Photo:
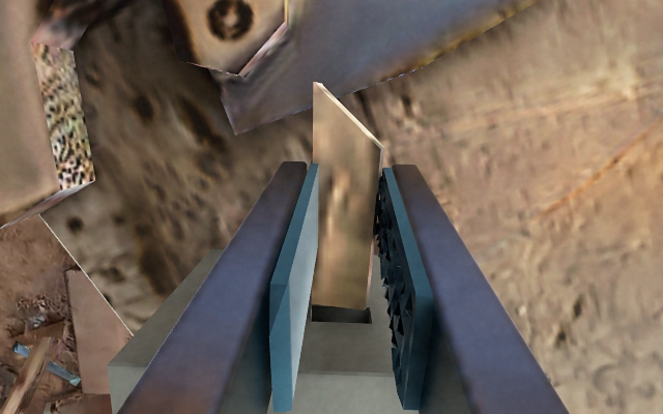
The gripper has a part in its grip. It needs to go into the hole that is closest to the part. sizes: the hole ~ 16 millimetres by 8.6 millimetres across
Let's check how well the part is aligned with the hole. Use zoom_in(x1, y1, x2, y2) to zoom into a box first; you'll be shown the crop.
zoom_in(160, 100, 450, 390)
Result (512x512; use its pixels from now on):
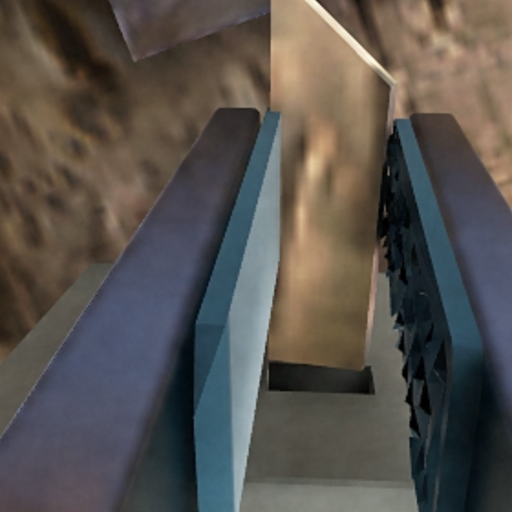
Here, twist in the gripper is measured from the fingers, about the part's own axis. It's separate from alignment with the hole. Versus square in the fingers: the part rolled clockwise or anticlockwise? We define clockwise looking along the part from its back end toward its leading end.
clockwise
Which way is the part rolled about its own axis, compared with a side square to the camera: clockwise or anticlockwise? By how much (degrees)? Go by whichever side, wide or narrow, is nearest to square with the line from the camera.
clockwise, 11 degrees
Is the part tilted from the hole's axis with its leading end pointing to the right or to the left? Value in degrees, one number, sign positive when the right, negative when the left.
0
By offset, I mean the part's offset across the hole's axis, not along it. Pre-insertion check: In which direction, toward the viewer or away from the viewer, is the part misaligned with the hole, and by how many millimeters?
Toward the viewer, 3.5 mm
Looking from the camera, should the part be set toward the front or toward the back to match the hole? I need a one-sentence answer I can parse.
It should be set toward the back.
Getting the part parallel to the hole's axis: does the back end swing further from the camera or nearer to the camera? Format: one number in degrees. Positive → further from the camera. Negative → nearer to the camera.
0
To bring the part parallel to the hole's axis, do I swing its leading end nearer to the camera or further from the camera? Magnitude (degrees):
0 degrees
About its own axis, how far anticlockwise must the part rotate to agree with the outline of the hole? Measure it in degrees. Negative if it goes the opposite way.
13
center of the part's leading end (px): (319,355)
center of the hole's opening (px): (320,377)
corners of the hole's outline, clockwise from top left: (268,362), (371,366), (375,394), (264,390)
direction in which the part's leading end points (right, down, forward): [-0.04, 0.97, 0.24]
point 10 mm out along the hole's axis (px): (322,316)
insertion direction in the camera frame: [-0.03, 0.97, 0.24]
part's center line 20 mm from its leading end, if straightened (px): (325,222)
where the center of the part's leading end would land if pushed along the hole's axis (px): (318,389)
